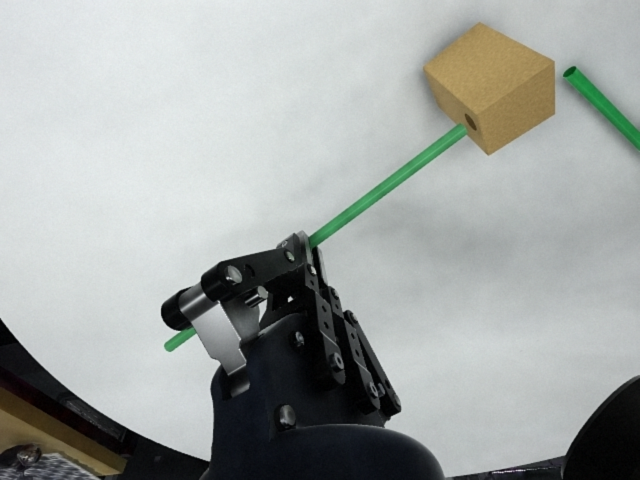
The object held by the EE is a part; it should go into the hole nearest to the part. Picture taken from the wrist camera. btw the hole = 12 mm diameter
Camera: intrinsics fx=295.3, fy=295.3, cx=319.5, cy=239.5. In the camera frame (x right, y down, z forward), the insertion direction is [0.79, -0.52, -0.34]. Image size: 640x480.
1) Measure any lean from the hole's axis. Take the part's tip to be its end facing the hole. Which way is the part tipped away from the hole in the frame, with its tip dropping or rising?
rising
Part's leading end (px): (462, 128)
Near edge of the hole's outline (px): (472, 120)
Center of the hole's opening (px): (470, 122)
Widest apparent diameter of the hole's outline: 20 px
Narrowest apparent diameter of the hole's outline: 5 px
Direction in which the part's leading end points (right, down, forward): [0.79, -0.58, -0.17]
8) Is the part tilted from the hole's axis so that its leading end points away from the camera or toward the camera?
Away
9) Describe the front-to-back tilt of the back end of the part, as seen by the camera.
Leaning toward the camera
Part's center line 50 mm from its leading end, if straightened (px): (389, 178)
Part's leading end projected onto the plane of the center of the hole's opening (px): (472, 122)
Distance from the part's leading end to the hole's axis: 3 mm
